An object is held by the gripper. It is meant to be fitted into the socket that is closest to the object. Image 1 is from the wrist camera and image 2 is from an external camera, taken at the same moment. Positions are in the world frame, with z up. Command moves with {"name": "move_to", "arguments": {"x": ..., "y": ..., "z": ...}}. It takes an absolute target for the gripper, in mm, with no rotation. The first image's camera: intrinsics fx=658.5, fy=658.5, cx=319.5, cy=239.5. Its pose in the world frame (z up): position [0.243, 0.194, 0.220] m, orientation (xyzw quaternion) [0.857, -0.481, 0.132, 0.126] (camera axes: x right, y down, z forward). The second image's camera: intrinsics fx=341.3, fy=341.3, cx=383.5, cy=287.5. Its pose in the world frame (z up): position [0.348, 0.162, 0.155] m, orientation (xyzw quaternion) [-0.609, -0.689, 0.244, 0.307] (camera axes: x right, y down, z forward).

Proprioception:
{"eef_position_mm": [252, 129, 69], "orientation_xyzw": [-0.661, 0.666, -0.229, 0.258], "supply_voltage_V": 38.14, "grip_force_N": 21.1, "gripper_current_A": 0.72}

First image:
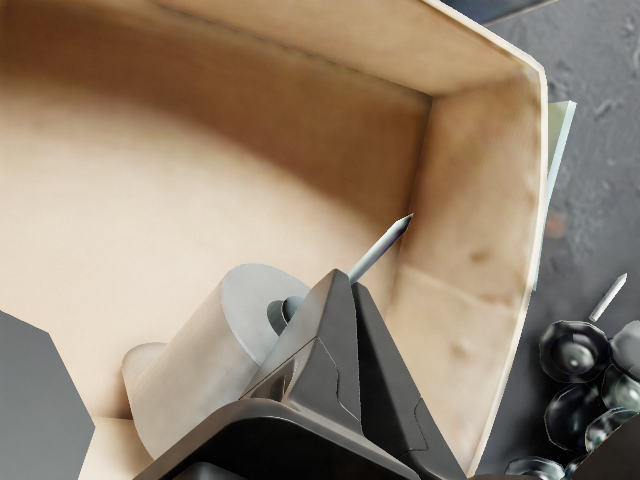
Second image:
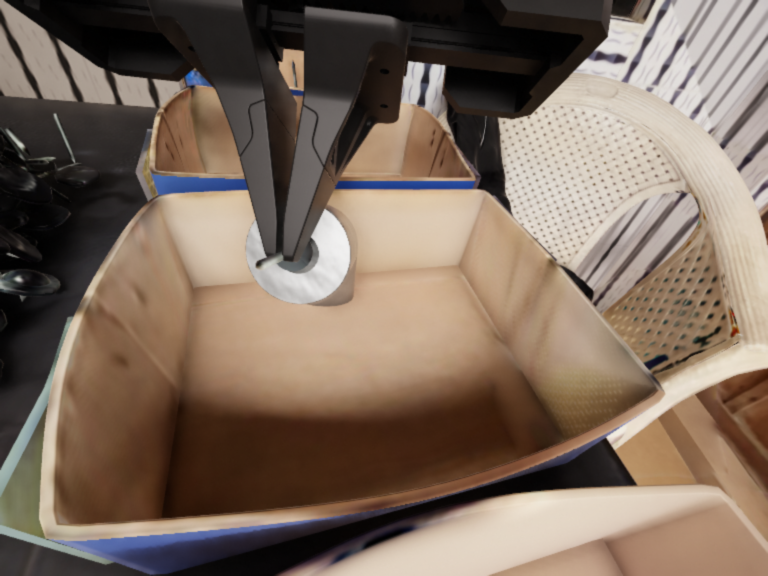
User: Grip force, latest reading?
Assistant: 21.1 N
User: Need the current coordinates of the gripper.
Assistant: [252, 129, 69]
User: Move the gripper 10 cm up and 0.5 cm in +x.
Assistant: {"name": "move_to", "arguments": {"x": 257, "y": 129, "z": 169}}
